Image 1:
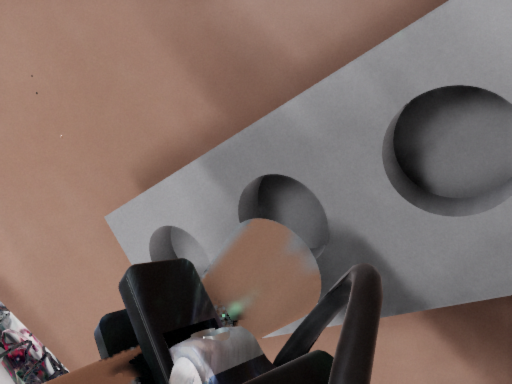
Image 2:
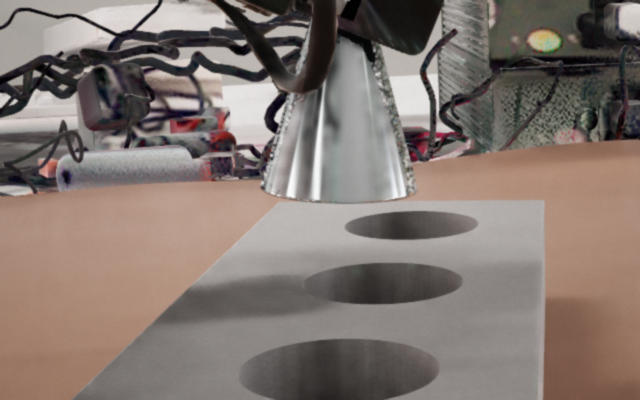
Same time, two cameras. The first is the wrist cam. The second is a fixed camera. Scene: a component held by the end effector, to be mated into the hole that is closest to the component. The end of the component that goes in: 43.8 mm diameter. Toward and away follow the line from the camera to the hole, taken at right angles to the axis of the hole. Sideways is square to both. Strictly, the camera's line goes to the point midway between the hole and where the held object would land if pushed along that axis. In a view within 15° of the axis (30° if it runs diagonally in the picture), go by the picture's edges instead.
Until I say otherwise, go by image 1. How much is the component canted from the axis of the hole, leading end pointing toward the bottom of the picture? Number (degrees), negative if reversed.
3
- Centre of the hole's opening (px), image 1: (280, 222)
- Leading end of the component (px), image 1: (270, 270)
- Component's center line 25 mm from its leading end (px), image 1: (233, 303)
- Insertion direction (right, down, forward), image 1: [0.50, -0.34, 0.80]
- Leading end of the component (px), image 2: (339, 189)
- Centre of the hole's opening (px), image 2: (382, 282)
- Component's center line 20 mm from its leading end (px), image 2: (340, 117)
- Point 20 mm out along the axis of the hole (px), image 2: (380, 213)
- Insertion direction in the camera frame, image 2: [0.04, 0.98, 0.19]
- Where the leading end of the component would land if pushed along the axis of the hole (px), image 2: (342, 285)
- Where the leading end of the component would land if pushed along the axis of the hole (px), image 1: (298, 239)

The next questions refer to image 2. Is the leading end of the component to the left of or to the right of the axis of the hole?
Left

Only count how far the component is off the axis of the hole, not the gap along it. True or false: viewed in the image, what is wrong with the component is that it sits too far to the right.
False
